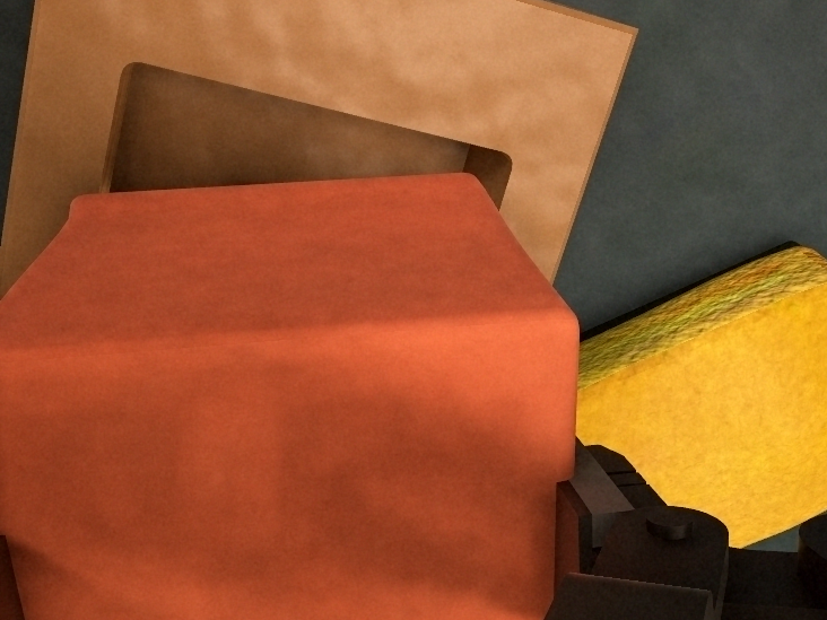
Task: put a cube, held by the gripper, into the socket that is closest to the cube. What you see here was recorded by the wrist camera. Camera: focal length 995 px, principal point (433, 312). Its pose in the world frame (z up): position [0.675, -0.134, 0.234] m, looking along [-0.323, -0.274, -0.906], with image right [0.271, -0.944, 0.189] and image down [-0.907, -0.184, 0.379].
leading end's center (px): (294, 362)
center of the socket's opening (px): (284, 293)
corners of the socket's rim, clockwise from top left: (120, 57), (517, 155), (415, 481), (56, 429)
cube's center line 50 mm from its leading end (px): (296, 509)
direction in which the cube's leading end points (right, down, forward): [-0.13, -0.37, 0.92]
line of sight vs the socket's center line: 21 deg
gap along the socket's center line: 11.1 mm
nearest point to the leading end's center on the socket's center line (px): (288, 315)
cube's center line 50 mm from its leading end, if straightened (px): (316, 511)
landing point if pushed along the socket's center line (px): (290, 338)
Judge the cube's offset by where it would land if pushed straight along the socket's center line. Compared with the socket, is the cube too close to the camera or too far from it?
Too far
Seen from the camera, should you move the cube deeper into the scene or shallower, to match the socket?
Shallower
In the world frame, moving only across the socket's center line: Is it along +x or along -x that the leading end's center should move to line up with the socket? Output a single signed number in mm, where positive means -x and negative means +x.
-8.9
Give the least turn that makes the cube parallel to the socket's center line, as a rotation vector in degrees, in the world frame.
[3, 0, 0]
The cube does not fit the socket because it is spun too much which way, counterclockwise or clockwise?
counterclockwise
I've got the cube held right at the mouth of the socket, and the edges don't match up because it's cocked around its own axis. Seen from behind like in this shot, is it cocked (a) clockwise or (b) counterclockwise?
b
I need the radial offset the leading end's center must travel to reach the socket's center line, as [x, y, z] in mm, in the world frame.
[8.9, 3.2, 0.0]
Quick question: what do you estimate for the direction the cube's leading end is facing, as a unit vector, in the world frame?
[0.00, -0.06, -1.00]
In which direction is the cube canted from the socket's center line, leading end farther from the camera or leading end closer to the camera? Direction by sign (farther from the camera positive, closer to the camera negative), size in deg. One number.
1
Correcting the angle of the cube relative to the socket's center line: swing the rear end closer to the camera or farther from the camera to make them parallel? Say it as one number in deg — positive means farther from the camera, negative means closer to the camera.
1
